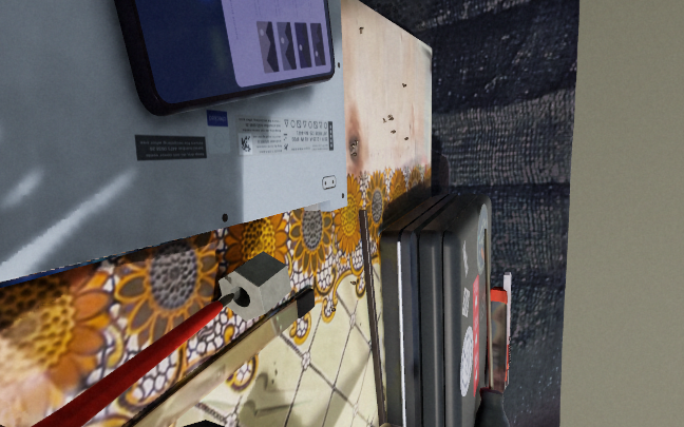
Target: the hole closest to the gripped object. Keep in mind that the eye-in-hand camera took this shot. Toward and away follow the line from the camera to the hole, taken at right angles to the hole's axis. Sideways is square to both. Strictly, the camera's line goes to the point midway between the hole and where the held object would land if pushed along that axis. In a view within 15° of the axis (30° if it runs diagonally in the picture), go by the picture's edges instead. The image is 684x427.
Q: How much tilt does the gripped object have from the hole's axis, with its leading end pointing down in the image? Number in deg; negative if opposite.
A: 1
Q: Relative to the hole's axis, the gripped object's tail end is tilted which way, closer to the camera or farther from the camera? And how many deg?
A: closer, 10°
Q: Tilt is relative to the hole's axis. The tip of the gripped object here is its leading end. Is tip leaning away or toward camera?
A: away
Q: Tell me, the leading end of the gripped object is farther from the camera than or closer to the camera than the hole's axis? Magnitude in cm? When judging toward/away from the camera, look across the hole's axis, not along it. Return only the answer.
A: closer, 0.24 cm
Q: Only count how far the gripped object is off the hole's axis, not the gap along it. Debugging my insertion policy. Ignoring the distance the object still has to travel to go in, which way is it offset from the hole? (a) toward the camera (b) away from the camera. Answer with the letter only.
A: a
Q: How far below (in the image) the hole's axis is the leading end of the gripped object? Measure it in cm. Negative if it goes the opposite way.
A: -0.26
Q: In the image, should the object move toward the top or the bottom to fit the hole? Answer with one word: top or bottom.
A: bottom
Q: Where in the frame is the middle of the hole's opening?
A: (240, 296)
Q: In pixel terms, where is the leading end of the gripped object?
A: (233, 294)
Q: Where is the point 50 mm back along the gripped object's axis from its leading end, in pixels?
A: (167, 341)
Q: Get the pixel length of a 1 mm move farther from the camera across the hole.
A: 1.3
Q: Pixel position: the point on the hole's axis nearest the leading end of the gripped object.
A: (234, 300)
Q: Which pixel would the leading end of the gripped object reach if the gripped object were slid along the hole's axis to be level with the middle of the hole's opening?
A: (239, 290)
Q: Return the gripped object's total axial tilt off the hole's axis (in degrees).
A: 10°
